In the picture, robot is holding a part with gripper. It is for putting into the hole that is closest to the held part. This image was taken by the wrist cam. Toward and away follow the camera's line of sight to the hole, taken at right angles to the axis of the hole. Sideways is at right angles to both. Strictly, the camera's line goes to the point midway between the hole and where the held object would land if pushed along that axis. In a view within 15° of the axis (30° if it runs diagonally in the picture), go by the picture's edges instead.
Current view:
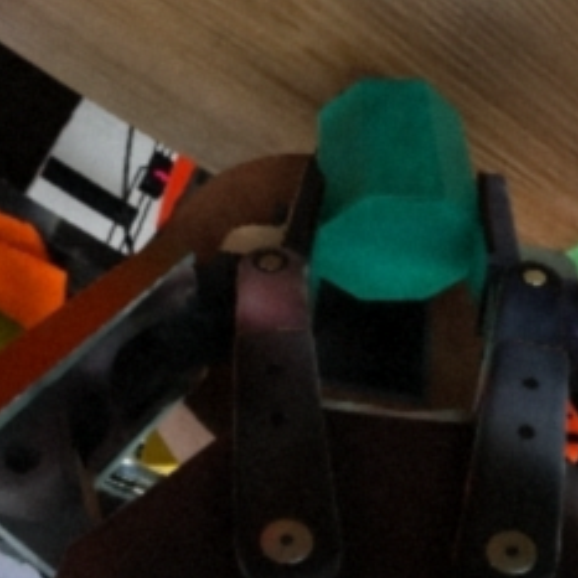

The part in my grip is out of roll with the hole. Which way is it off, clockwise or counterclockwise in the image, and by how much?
Counterclockwise, by 7°.

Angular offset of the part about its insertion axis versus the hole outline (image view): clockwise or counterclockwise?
counterclockwise

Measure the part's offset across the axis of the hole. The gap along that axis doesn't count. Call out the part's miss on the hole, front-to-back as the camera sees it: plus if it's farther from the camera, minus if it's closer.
+21.5 mm

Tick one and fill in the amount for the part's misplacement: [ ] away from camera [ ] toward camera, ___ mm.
Away from camera, 21.5 mm

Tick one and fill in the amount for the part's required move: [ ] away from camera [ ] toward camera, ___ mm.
Toward camera, 21.5 mm

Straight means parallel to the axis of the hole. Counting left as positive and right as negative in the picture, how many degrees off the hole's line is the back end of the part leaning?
15°

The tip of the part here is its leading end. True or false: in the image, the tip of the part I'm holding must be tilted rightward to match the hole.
False
